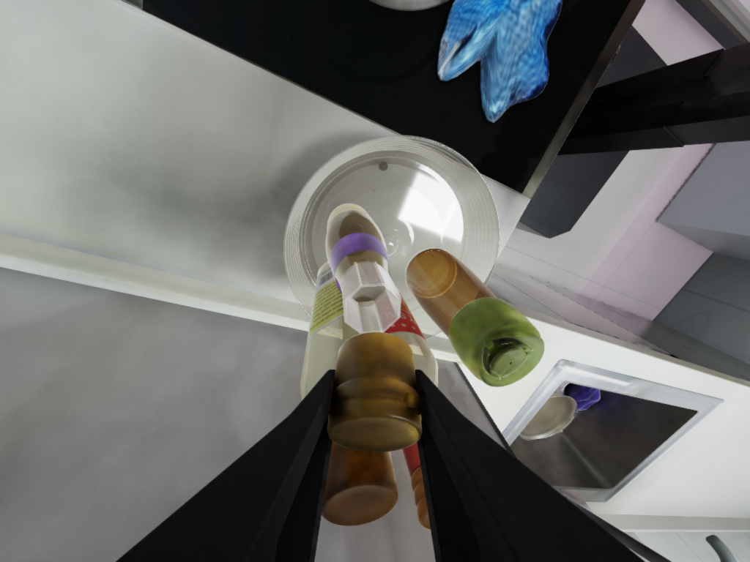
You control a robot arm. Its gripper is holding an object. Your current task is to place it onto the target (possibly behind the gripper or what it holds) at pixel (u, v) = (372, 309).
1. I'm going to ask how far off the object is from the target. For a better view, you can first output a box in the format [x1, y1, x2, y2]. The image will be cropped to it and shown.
[270, 250, 540, 520]
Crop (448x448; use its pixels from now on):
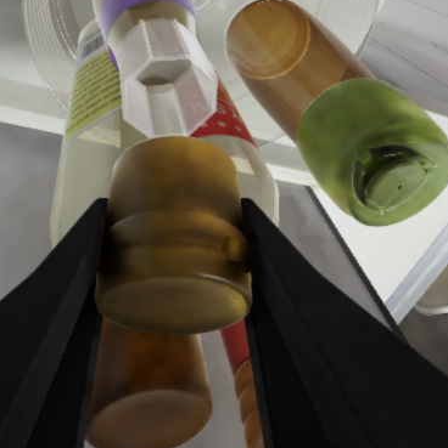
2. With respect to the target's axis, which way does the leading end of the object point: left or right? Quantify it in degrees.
11.6 deg right
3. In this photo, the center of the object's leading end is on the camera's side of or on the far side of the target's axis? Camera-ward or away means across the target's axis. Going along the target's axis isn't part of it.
far side
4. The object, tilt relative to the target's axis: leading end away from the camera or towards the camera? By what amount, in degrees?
11.9 deg towards
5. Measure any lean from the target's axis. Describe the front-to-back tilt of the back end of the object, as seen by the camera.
Leaning away from the camera
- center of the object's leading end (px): (175, 175)
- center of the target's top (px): (170, 98)
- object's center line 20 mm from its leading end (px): (174, 247)
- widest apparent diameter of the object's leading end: 124 px
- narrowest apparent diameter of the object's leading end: 75 px
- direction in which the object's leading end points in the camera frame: [0.01, -0.61, 0.79]
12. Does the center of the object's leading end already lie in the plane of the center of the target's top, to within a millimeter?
no
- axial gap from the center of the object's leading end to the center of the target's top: 10.2 mm
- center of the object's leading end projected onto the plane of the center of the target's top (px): (169, 151)
